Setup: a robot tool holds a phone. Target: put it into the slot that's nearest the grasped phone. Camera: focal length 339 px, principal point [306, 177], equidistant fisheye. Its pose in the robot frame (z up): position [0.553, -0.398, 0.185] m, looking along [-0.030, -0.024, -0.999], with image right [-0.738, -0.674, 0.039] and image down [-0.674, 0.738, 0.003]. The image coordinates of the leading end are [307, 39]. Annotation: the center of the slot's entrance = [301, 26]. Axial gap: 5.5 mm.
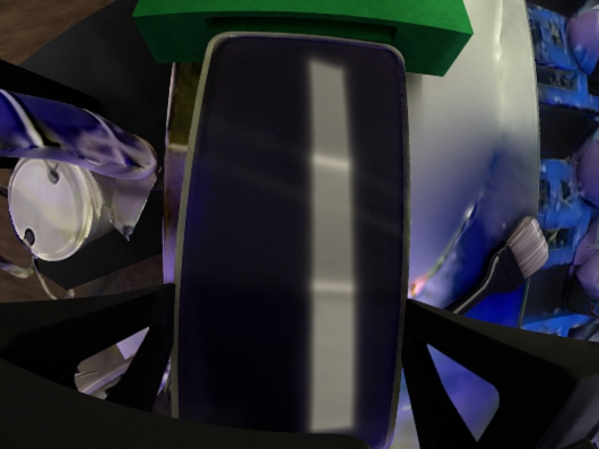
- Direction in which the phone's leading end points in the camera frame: [0.06, -0.97, 0.22]
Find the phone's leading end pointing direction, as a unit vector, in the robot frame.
[0.61, -0.76, -0.22]
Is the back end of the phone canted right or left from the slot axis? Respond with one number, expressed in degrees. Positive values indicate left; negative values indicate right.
2
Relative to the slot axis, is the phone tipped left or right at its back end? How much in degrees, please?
Left, 2°
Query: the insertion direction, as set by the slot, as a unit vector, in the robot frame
[0.62, -0.73, -0.30]
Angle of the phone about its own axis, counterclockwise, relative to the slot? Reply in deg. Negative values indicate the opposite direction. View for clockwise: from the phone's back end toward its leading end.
0
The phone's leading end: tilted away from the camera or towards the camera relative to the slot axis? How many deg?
Towards, 5°
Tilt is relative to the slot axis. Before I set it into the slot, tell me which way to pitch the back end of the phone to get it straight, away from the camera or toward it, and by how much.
Toward the camera by 5°
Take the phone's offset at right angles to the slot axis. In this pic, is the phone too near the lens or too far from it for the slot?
Too far
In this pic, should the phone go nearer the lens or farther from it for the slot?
Nearer
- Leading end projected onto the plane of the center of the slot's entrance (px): [307, 30]
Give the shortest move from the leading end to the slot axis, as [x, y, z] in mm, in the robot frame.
[2.5, 1.3, 2.0]
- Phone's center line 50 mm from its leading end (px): [299, 157]
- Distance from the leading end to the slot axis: 3.4 mm
